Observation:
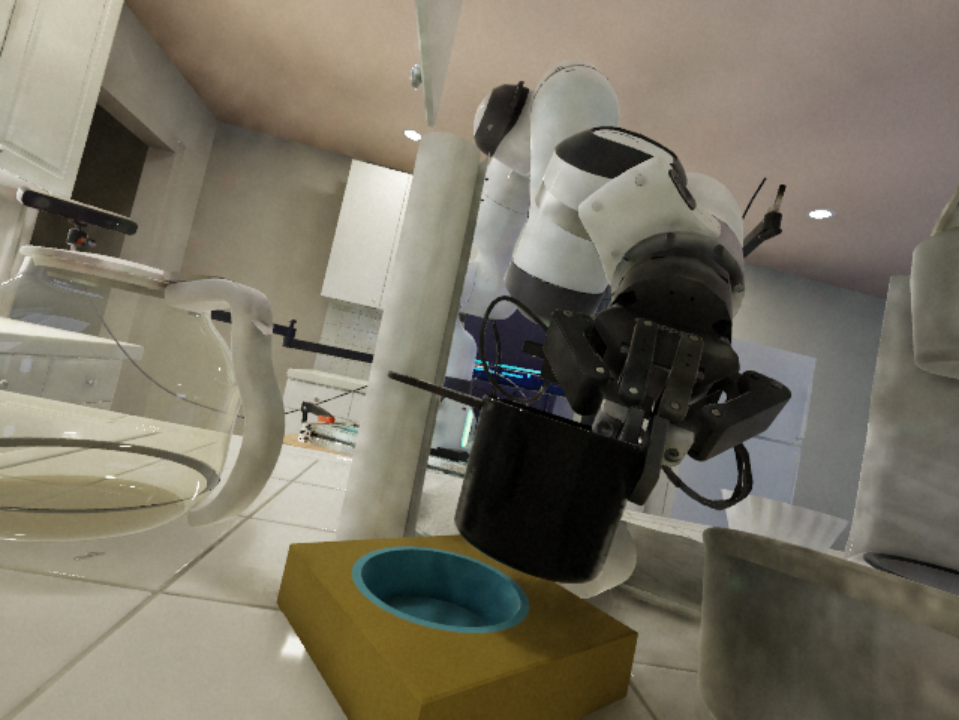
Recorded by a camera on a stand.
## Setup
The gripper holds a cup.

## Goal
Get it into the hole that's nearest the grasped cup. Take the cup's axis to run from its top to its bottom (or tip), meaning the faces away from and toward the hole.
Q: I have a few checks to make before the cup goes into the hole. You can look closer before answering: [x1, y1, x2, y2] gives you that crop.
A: [190, 150, 760, 720]
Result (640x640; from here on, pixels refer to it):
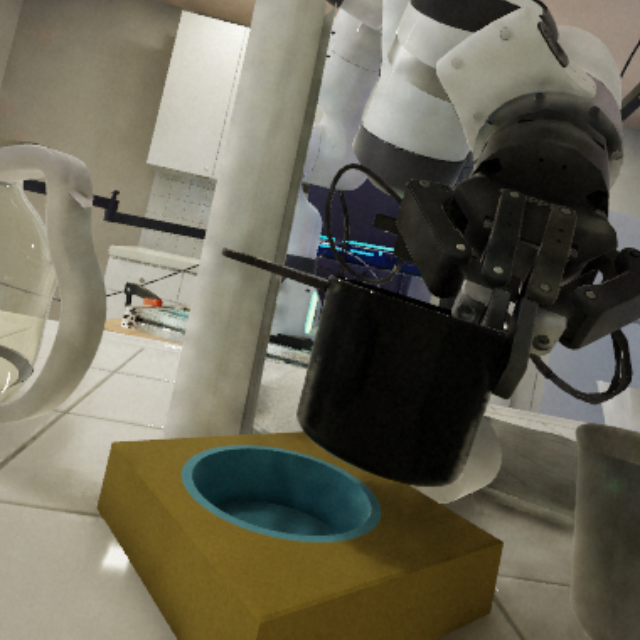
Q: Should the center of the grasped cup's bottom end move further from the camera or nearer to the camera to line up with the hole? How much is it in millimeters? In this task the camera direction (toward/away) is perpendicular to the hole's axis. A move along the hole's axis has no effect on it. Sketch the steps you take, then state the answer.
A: Bottom at (375, 445), hole at (282, 485)
Gap along the axis ≈ 25.4 mm
Pushed straight in, it lands at (362, 507)
Its miss has a component of 1.5 px nearer to the camera
Scale that way ≈ 1.04 px/mm
Offset = 1.5 / 1.04 = 1.4 mm
So: further, 1.4 mm
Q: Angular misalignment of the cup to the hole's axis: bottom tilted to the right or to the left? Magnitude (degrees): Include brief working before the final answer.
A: Bottom at (375, 445)
50 mm back along its center line: (411, 328)
If it were straight, that would be at (399, 325)
The difference has a component of 11.6 px to the right
At about 2.44 px/mm, that's 11.6 / 2.44 = 4.8 mm
Its top leans asin(4.8 / 50) = 6° that way, so its bottom points to the left
So: left, 6 degrees
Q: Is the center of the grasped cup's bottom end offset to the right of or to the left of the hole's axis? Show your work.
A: Bottom at (375, 445), hole at (282, 485)
Gap along the axis ≈ 25.4 mm
Pushed straight in, it lands at (362, 507)
Its miss has a component of 82.9 px to the right
Scale that way ≈ 2.44 px/mm
Offset = 82.9 / 2.44 = 34.0 mm
So: right
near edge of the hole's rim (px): (264, 528)
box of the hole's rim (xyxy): [192, 448, 371, 535]
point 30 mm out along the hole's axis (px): (297, 413)
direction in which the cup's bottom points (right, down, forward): [-0.30, 0.95, -0.04]
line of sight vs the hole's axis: 67 degrees
